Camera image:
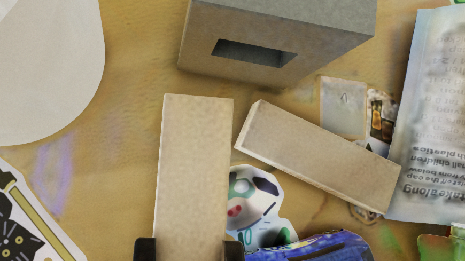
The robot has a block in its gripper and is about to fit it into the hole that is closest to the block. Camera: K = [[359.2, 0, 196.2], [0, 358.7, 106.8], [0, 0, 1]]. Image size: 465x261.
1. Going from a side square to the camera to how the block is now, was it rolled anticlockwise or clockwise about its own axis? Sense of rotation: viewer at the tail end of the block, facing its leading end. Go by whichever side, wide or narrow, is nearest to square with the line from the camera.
clockwise

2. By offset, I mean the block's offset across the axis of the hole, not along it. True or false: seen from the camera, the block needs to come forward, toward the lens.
False

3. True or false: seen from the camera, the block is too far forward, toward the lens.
True

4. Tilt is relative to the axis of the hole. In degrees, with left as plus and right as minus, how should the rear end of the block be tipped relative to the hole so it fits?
+5°

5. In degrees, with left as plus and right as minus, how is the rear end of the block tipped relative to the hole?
-5°

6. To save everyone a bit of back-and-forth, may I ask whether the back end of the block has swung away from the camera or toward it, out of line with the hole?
Away

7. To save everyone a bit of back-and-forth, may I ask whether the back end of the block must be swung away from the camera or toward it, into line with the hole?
Toward

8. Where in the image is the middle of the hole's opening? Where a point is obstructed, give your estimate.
(252, 54)

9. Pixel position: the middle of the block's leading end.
(197, 98)

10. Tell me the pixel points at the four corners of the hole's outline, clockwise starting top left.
(218, 38), (299, 53), (280, 68), (210, 55)

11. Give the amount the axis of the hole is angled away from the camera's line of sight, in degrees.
71

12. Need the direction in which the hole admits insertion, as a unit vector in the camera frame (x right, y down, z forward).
[0.16, -0.97, 0.17]

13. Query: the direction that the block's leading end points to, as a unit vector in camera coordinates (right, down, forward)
[0.07, -0.99, 0.09]

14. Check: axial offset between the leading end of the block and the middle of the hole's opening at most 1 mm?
no

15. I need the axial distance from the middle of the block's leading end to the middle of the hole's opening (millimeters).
21.8

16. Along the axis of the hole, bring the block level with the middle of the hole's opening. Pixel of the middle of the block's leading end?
(206, 42)

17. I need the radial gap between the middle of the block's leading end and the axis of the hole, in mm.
19.1
